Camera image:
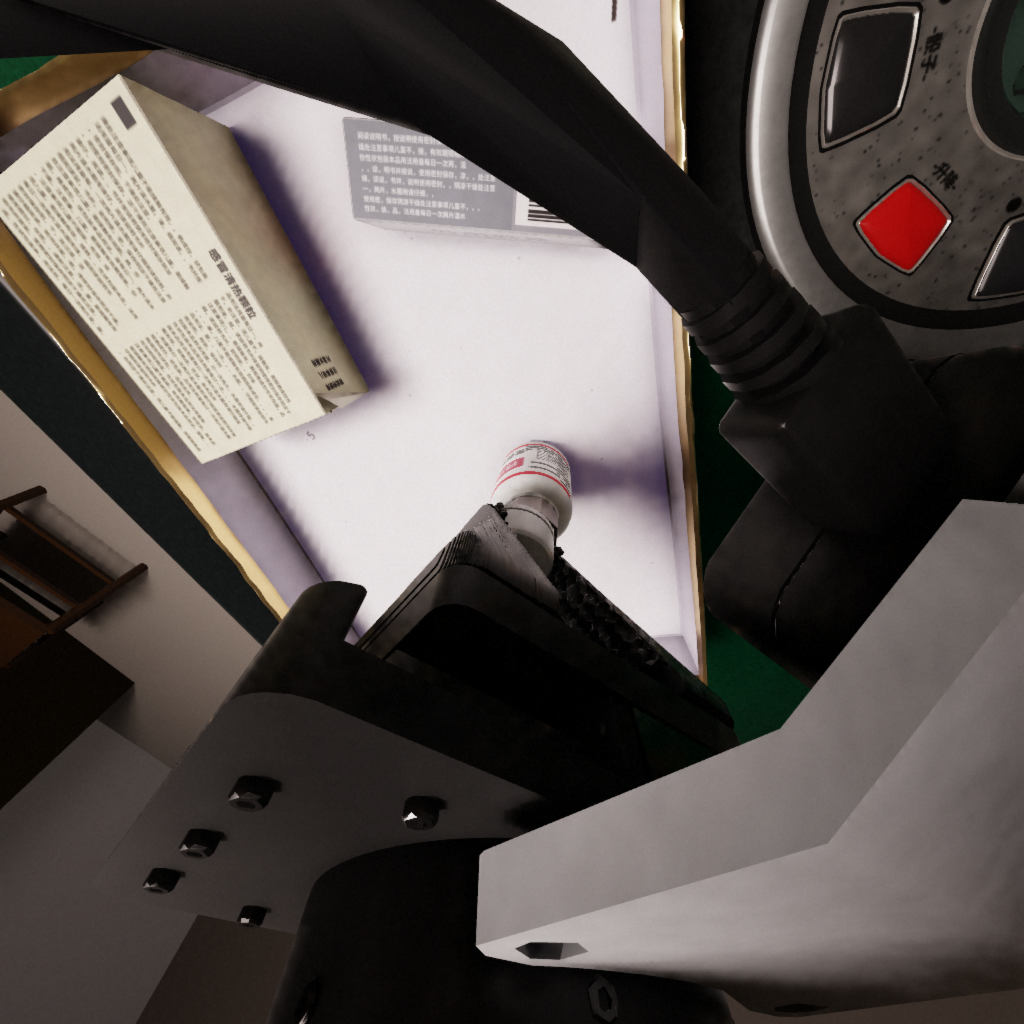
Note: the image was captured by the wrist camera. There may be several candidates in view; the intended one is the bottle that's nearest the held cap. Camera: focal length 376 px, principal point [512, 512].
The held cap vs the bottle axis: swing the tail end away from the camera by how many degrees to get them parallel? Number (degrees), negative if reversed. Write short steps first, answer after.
If it were straight, the held cap would be seen about 35° from end-on
It's seen about 40° from end-on
Its tail end leans 40 - 35 = 5° farther from the camera, so its leading end points closer to the camera
=> -5
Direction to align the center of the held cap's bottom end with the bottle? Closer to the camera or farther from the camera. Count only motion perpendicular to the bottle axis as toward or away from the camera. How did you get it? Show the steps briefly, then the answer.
Leading end at [514, 535], bottle at [527, 536]
Gap along the axis ≈ 3.3 mm
Pushed straight on, it lands at [515, 530]
Its miss has a component of 4.0 px closer to the camera
Scale that way ≈ 2.13 px/mm
Offset = 4.0 / 2.13 = 1.9 mm
=> farther
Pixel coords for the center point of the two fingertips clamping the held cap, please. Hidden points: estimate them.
[511, 538]
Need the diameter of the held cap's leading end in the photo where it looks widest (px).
79 px
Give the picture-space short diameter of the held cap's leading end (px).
61 px
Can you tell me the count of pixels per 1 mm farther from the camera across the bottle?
2.1
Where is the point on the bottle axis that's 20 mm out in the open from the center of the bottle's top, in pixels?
[523, 569]
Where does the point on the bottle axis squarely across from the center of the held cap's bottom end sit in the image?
[526, 541]
